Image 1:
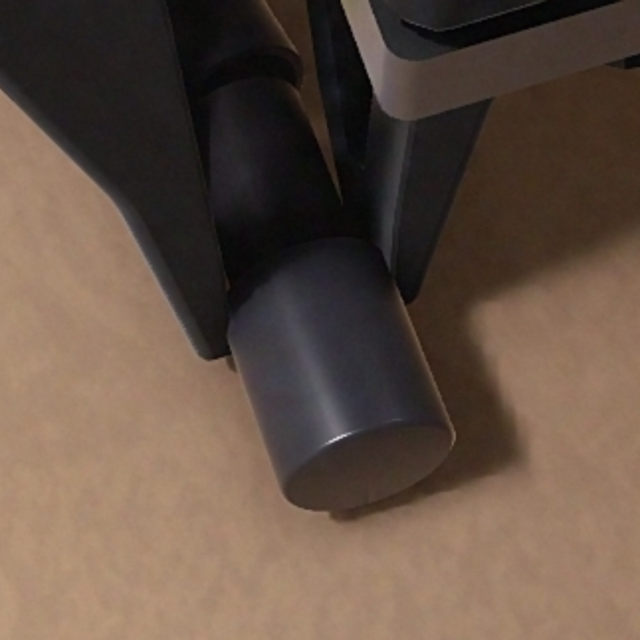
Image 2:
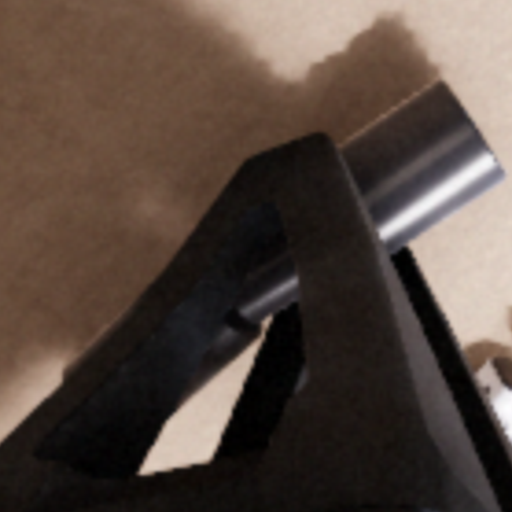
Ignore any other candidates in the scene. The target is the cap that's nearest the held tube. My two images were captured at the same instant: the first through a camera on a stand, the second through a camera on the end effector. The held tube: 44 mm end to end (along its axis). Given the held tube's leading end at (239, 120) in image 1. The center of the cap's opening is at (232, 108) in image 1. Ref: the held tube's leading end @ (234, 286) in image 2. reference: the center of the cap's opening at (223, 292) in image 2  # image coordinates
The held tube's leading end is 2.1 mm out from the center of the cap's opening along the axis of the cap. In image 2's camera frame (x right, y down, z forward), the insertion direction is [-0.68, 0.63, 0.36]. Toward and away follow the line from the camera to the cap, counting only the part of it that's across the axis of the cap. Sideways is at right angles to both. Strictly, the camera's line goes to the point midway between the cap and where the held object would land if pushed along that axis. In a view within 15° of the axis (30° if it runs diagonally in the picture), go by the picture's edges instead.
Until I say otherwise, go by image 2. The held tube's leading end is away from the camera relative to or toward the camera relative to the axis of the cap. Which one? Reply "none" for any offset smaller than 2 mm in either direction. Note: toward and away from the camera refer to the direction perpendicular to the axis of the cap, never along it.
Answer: none
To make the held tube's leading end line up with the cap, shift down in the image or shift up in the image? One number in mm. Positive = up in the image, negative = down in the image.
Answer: 0.4
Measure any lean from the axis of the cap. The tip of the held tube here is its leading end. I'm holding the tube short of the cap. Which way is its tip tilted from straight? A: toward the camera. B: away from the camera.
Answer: A
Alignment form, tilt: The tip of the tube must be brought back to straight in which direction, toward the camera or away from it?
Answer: The tip must be brought back 4° away from the camera.
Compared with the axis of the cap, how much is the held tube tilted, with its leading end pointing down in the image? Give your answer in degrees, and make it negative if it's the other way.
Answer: -9
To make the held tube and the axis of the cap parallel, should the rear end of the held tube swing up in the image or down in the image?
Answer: Up
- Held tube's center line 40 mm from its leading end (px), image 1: (357, 438)
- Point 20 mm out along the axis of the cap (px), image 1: (318, 250)
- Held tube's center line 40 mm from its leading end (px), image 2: (455, 140)
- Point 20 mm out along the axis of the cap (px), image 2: (317, 206)
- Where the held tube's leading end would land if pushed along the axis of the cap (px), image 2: (225, 295)
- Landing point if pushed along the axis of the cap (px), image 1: (230, 106)
